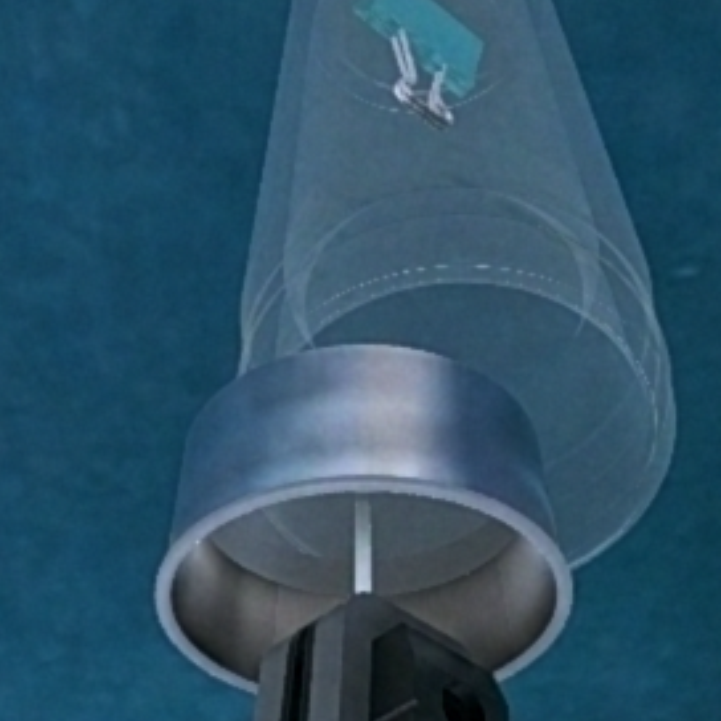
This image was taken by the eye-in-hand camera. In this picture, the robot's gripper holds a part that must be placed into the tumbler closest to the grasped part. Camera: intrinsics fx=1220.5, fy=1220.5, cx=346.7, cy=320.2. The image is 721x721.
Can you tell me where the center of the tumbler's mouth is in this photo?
[455, 448]

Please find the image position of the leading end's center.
[361, 467]

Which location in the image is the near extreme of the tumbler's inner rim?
[454, 283]

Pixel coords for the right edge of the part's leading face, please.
[540, 460]

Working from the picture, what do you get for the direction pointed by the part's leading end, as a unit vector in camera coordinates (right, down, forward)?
[0.00, -0.70, 0.71]

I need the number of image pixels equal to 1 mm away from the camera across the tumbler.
5.5

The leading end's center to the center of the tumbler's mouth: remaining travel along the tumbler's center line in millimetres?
8 mm

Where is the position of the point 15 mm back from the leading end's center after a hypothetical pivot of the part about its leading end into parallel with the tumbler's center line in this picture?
[360, 546]

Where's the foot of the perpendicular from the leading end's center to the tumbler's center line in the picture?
[459, 487]

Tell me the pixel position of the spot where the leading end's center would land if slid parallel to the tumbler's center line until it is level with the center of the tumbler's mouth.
[362, 429]

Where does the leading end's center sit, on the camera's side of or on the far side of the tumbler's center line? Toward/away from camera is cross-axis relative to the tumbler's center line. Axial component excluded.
Camera's side

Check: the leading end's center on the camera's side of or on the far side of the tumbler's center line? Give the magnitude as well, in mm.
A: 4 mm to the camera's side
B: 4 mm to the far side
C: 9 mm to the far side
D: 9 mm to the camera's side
A

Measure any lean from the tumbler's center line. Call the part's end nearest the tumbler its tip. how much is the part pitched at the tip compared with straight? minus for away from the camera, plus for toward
+11.4°

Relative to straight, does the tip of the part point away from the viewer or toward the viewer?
toward

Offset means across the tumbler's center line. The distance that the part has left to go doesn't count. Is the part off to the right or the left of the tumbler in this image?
The left
